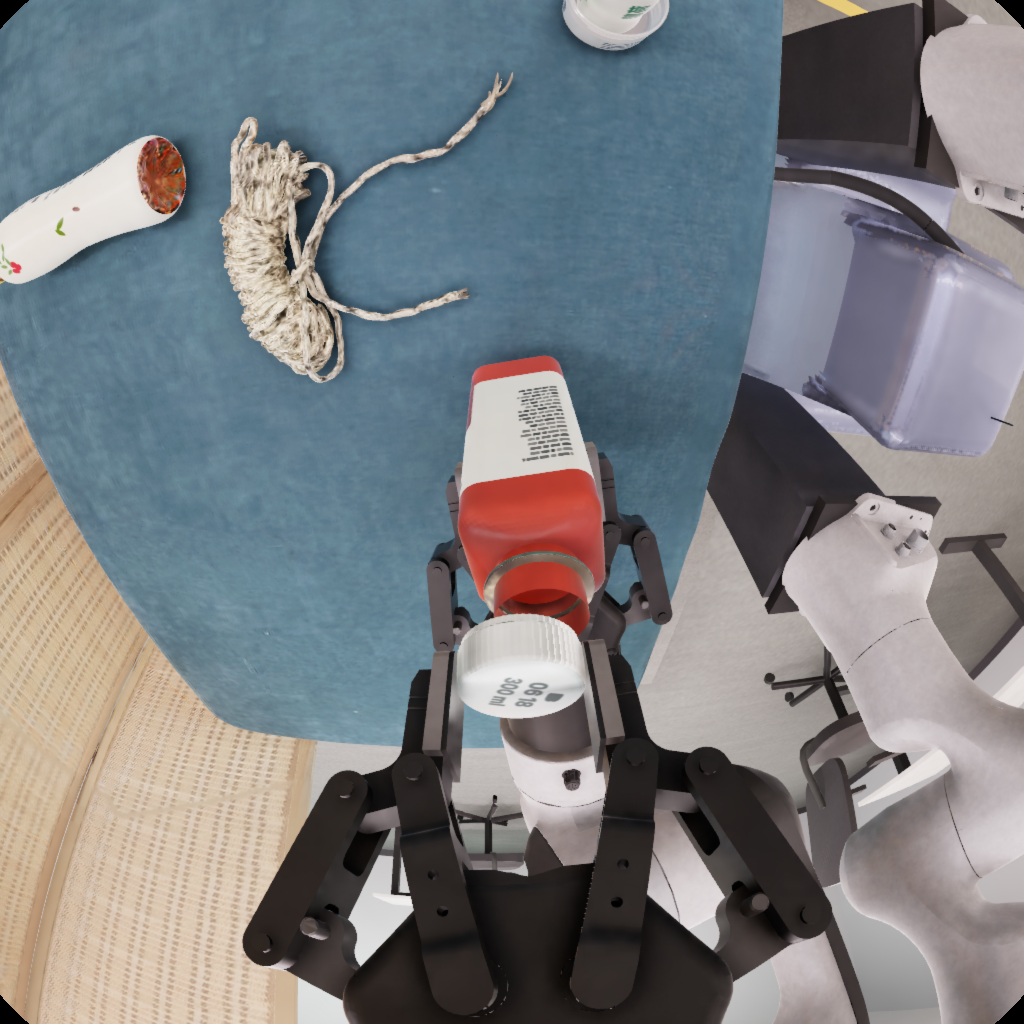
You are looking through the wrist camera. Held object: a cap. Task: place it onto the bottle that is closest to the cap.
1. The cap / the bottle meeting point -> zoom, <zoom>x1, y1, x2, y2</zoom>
<zoom>420, 500, 690, 770</zoom>
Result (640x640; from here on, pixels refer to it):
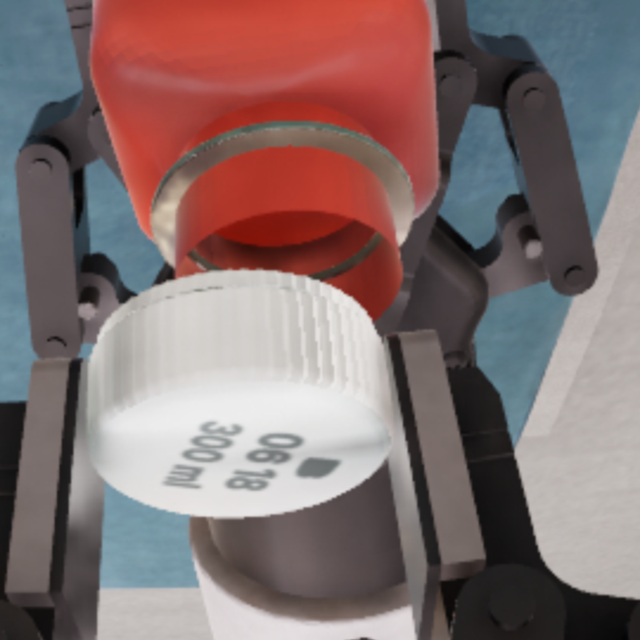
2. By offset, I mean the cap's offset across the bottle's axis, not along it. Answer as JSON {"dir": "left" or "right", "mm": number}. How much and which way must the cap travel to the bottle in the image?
{"dir": "right", "mm": 8.4}
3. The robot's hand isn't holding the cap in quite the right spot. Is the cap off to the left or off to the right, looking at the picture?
It's off to the left.
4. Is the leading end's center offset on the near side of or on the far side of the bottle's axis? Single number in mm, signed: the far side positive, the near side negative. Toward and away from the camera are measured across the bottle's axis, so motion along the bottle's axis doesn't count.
-7.5
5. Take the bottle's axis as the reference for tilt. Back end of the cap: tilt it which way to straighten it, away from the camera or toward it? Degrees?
Toward the camera, 2°
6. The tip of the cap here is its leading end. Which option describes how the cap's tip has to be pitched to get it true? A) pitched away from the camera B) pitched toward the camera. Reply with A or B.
A
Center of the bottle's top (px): (283, 222)
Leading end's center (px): (236, 350)
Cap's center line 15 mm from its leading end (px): (241, 444)
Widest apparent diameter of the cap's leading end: 280 px
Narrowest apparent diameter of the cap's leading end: 149 px
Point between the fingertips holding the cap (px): (240, 417)
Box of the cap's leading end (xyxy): [95, 267, 375, 417]
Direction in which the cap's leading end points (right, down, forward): [-0.04, -0.66, 0.75]
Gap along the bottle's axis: 29.5 mm
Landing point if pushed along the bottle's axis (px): (228, 195)
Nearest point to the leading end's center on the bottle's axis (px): (297, 374)
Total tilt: 2 degrees
